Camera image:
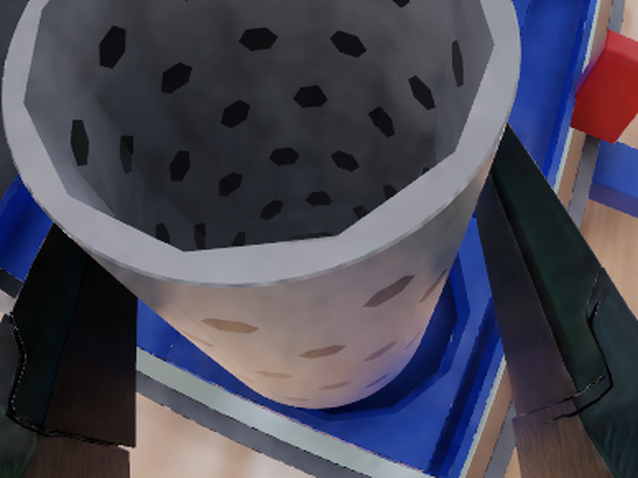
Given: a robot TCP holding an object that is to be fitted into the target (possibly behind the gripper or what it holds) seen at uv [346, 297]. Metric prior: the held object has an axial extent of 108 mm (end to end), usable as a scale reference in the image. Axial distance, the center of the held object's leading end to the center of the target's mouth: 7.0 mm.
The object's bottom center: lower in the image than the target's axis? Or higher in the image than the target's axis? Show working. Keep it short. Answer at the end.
Bottom at [316, 297], target at [346, 297]
Gap along the axis ≈ 7.0 mm
Pushed straight in, it lands at [316, 303]
Its miss has a component of 7.0 px toward the bottom of the picture
Scale that way ≈ 3.57 px/mm
Offset = 7.0 / 3.57 = 2.0 mm
So: lower
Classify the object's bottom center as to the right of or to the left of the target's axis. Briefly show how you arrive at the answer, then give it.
Bottom at [316, 297], target at [346, 297]
Gap along the axis ≈ 7.0 mm
Pushed straight in, it lands at [316, 303]
Its miss has a component of 30.3 px to the left
Scale that way ≈ 3.73 px/mm
Offset = 30.3 / 3.73 = 8.1 mm
So: left
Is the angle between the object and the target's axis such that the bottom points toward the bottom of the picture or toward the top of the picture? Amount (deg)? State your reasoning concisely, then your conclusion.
Bottom at [316, 297]
50 mm back along its center line: [297, 225]
If it were straight, that would be at [318, 228]
The difference has a component of 2.7 px toward the top of the picture
At about 5.02 px/mm, that's 2.7 / 5.02 = 0.5 mm
Its top leans asin(0.5 / 50) = 1° that way, so its bottom points toward the bottom of the picture
So: down, 1 degree
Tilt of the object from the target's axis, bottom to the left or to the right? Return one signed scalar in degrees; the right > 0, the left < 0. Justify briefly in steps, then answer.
Bottom at [316, 297]
50 mm back along its center line: [297, 225]
If it were straight, that would be at [318, 228]
The difference has a component of 20.8 px to the left
At about 5.41 px/mm, that's 20.8 / 5.41 = 3.8 mm
Its top leans asin(3.8 / 50) = 4° that way, so its bottom points to the right
So: 4
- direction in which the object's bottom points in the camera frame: [0.03, 0.51, 0.86]
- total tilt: 4 degrees
